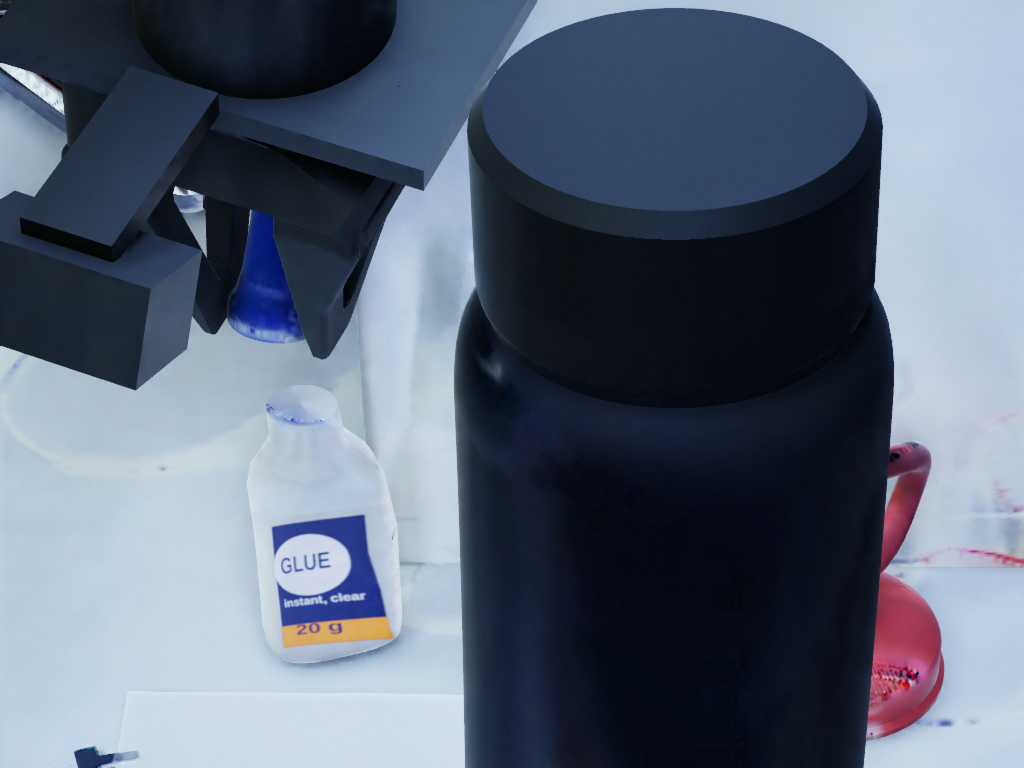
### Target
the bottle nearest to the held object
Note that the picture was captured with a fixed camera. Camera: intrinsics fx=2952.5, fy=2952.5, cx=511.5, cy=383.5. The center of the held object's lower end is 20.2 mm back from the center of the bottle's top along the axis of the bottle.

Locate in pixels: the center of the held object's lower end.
[273, 322]
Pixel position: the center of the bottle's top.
[301, 405]
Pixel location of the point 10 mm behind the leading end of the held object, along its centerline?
[274, 285]
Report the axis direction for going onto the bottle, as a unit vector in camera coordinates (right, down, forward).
[0.02, 0.80, 0.60]
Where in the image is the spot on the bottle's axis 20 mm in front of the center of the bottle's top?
[296, 339]
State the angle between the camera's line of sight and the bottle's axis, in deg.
52.9
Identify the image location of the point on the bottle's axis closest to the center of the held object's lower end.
[296, 338]
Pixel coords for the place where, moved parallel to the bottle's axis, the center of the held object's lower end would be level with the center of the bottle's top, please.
[278, 388]
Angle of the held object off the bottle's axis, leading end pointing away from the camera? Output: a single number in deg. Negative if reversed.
-6.5
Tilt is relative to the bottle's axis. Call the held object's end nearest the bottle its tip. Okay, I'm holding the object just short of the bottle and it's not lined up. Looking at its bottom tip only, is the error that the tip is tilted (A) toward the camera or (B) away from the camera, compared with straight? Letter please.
A
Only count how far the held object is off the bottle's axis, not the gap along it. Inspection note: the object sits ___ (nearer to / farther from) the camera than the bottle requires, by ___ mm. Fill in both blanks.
Farther from, 7 mm
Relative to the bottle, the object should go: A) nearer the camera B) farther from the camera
A
